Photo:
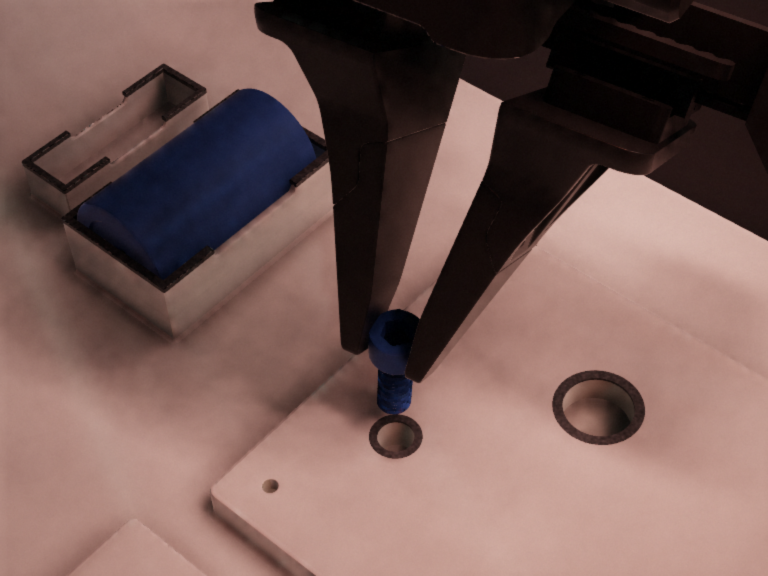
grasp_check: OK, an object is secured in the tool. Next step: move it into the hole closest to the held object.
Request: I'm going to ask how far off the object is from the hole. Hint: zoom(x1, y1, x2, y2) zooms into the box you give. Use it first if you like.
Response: zoom(300, 330, 470, 500)
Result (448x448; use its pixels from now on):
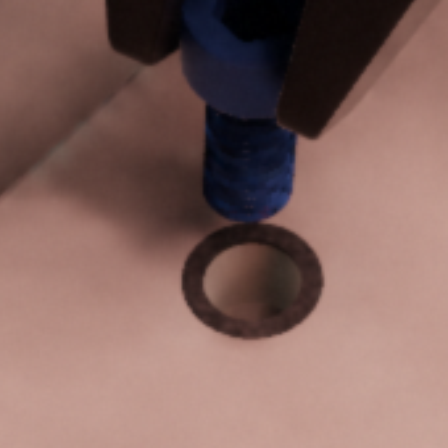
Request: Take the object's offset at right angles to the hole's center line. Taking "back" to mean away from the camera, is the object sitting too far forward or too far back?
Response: too far back
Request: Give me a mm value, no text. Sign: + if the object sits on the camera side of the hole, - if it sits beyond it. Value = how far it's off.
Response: -7.4
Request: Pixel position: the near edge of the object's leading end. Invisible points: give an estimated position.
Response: [249, 224]
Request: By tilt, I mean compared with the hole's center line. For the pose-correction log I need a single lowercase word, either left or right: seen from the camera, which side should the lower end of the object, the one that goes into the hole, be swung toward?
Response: right
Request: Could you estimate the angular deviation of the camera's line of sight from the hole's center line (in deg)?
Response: 35°
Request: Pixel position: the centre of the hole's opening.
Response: [252, 279]
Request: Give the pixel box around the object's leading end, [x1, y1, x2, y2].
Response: [202, 148, 293, 224]
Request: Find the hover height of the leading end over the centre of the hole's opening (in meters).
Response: 0.0040 m
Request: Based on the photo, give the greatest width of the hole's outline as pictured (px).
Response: 99 px
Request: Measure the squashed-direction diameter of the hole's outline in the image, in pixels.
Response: 81 px
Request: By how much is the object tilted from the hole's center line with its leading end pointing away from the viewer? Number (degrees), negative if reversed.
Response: +3
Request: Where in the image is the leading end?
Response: [248, 185]
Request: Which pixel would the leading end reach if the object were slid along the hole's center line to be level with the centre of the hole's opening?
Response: [248, 212]
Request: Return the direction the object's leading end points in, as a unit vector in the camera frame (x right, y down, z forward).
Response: [-0.02, 0.62, 0.79]
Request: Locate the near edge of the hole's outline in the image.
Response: [253, 321]
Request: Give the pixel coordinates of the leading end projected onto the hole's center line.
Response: [251, 253]
